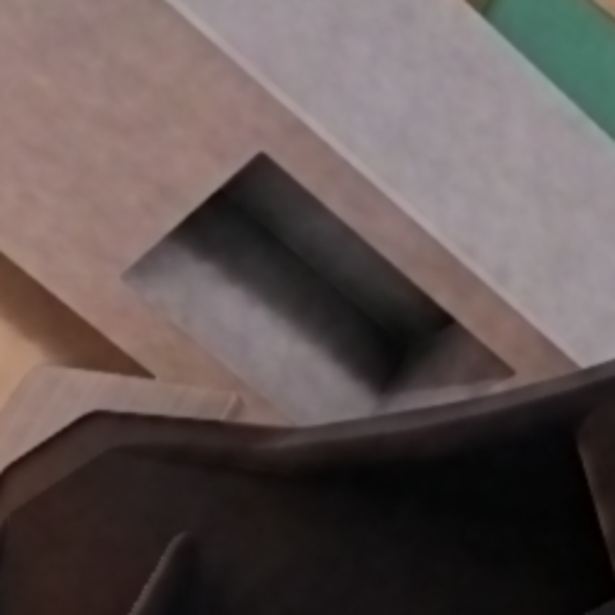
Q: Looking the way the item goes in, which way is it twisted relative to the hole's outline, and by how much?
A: Clockwise, 25°

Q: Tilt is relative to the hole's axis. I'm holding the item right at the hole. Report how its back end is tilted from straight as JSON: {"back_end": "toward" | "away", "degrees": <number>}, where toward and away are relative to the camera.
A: {"back_end": "away", "degrees": 9}

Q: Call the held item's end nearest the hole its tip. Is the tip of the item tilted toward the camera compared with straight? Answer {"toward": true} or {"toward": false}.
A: {"toward": true}

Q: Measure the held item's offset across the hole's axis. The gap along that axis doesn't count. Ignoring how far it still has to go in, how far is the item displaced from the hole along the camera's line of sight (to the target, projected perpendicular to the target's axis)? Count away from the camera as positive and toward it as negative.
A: -2.0 mm

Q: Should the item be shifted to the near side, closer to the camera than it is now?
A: No

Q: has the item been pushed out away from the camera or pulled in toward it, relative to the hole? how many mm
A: pulled in toward the camera, 2.0 mm
